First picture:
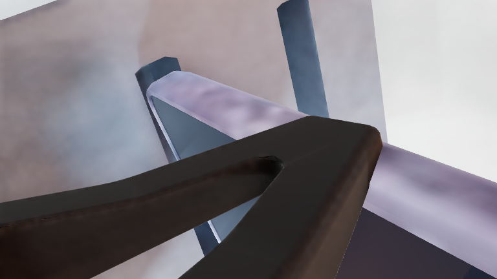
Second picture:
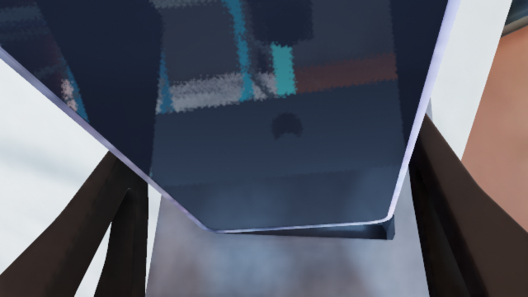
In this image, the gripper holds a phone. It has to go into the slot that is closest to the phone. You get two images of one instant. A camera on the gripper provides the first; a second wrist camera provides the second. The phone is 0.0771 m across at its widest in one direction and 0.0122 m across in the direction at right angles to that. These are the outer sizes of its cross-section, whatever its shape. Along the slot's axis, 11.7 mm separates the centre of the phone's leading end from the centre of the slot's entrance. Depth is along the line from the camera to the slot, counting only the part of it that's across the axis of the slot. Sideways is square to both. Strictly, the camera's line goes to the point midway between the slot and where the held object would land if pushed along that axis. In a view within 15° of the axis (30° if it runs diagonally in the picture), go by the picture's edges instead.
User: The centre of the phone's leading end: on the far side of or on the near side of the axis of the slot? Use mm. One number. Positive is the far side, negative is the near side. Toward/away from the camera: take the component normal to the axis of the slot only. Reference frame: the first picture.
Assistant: -2.6
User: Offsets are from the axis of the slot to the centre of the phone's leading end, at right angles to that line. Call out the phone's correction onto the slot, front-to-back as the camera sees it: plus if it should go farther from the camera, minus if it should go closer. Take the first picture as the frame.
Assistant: +2.6 mm
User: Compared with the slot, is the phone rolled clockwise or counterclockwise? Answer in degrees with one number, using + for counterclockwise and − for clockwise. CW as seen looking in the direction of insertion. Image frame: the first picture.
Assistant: 5
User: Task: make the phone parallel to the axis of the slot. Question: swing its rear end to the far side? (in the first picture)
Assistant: Yes
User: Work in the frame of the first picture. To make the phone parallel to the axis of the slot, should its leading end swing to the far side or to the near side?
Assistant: Near side
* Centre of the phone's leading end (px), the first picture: [204, 177]
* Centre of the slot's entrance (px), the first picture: [192, 167]
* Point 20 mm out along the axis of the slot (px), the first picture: [224, 188]
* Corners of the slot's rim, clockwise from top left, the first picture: [133, 70], [175, 51], [237, 241], [206, 263]
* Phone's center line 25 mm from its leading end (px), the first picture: [243, 205]
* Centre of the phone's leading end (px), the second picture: [296, 215]
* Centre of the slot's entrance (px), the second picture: [302, 220]
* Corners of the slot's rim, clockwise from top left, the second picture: [215, 201], [393, 207], [395, 240], [211, 233]
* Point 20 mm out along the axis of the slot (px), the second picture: [300, 205]
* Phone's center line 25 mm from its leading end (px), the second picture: [290, 198]
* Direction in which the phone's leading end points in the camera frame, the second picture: [0.15, 0.37, 0.92]
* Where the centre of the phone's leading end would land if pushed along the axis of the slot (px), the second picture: [297, 223]
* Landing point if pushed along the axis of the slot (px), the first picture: [186, 165]
